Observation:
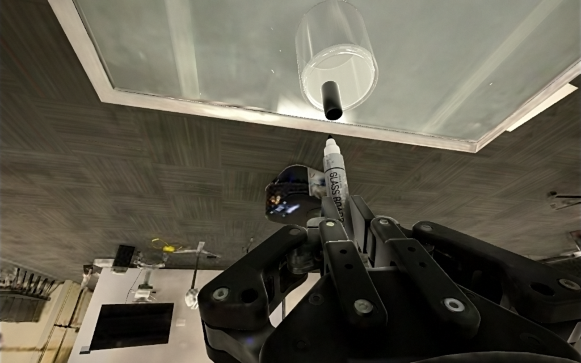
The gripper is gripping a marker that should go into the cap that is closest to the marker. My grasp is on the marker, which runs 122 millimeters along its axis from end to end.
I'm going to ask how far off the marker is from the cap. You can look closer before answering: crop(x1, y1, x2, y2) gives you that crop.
crop(290, 80, 390, 180)
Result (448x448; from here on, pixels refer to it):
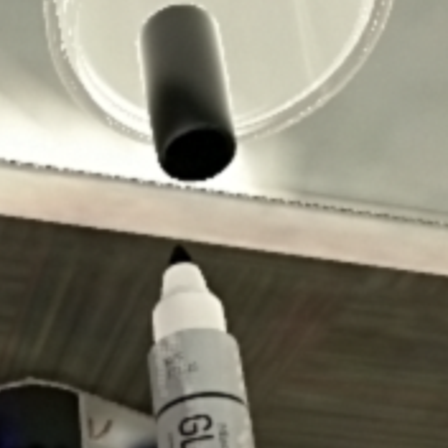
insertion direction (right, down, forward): [-0.02, -0.84, 0.54]
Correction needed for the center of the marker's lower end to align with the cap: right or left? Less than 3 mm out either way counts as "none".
right
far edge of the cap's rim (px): (200, 178)
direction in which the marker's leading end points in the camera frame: [-0.03, -0.87, 0.49]
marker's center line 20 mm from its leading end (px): (190, 334)
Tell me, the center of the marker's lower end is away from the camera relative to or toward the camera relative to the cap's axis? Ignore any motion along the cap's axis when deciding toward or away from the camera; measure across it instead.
toward
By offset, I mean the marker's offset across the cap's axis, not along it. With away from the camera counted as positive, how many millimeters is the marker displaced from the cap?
-7.0 mm
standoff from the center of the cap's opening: 30.1 mm
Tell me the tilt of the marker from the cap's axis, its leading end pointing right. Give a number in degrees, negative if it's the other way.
1
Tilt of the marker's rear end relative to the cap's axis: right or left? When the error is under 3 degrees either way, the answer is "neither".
neither
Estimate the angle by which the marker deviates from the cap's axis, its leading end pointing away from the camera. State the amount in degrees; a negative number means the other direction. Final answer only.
-3
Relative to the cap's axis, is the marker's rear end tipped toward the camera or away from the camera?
away
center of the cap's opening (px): (197, 154)
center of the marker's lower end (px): (178, 246)
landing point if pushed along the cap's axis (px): (161, 135)
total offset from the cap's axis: 9.5 mm
